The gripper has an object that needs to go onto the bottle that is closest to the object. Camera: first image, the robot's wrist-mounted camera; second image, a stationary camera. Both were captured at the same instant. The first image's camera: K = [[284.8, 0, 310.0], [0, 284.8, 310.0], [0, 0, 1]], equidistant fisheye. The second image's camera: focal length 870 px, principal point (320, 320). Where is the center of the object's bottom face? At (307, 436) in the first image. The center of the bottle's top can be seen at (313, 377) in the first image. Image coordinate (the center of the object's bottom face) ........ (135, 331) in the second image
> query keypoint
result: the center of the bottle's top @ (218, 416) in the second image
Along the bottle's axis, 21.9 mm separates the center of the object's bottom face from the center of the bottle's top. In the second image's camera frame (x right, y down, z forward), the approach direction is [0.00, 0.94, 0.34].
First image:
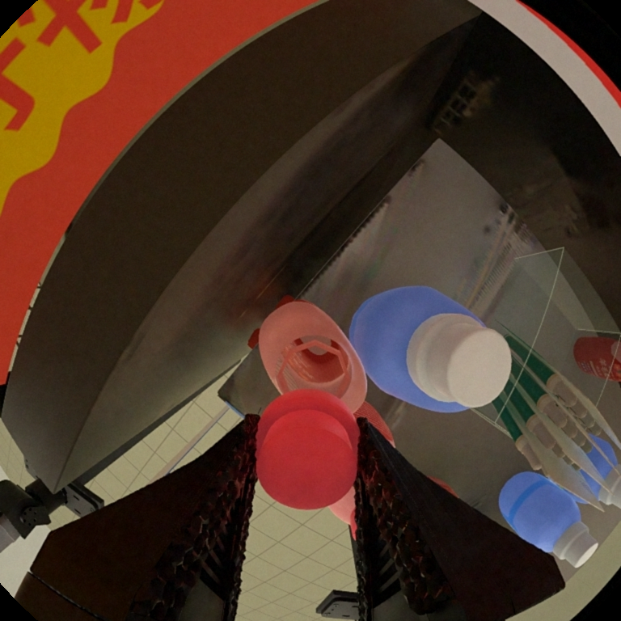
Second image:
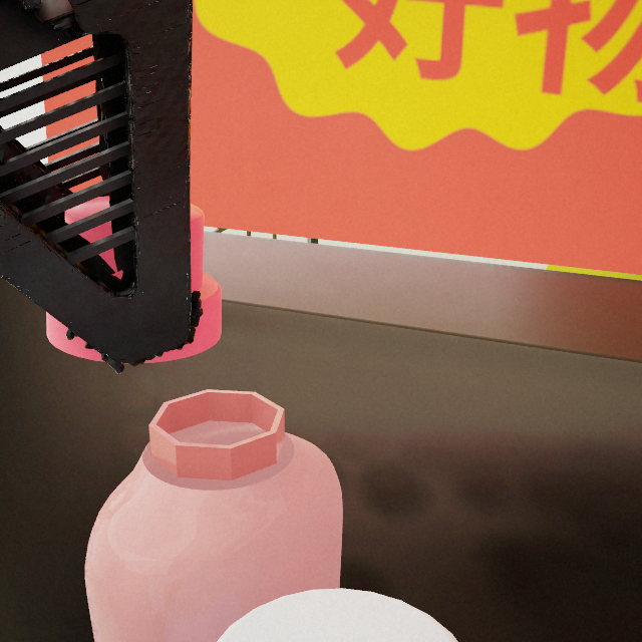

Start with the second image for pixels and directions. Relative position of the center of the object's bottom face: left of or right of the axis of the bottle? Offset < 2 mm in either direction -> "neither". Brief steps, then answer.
Leading end at (135, 331), bottle at (218, 416)
Gap along the axis ≈ 21.9 mm
Pushed straight on, it lands at (142, 423)
Its miss has a component of 75.9 px left
Scale that way ≈ 4.52 px/mm
Offset = 75.9 / 4.52 = 16.8 mm
So: left
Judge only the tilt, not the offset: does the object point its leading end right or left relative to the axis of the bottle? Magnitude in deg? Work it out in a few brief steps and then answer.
Leading end at (135, 331)
10 mm back along its center line: (135, 286)
If it were straight, that would be at (132, 286)
The difference has a component of 3.2 px right
At about 4.86 px/mm, that's 3.2 / 4.86 = 0.7 mm
Its back end leans asin(0.7 / 10) = 4° that way, so its leading end points left
So: 4 deg left
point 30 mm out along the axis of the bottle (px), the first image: (313, 401)
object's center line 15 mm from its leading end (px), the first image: (307, 454)
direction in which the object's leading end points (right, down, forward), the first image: [0.00, 0.05, 1.00]
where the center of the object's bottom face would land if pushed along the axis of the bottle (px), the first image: (308, 414)
